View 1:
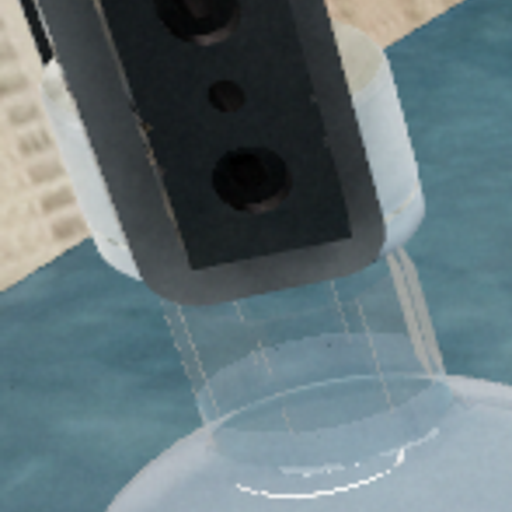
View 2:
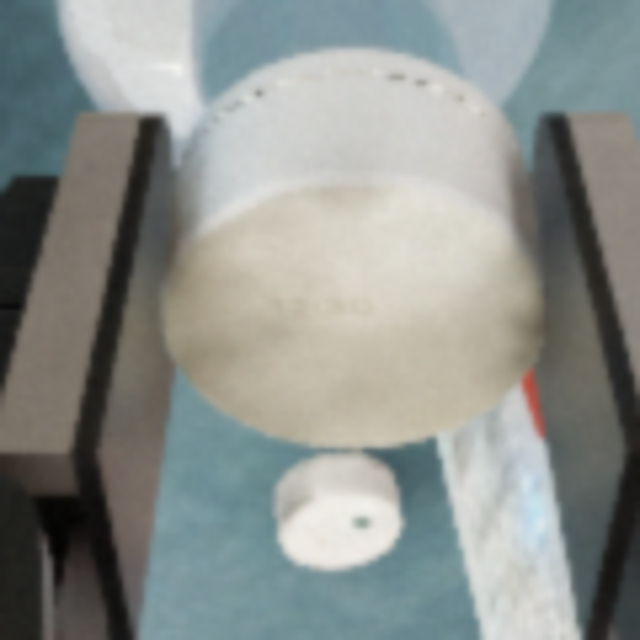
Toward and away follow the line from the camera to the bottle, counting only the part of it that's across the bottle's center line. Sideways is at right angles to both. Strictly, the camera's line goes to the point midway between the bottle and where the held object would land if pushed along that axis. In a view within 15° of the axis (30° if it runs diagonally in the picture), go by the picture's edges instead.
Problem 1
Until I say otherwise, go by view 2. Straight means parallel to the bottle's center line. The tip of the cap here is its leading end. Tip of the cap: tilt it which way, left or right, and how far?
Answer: 7° to the left
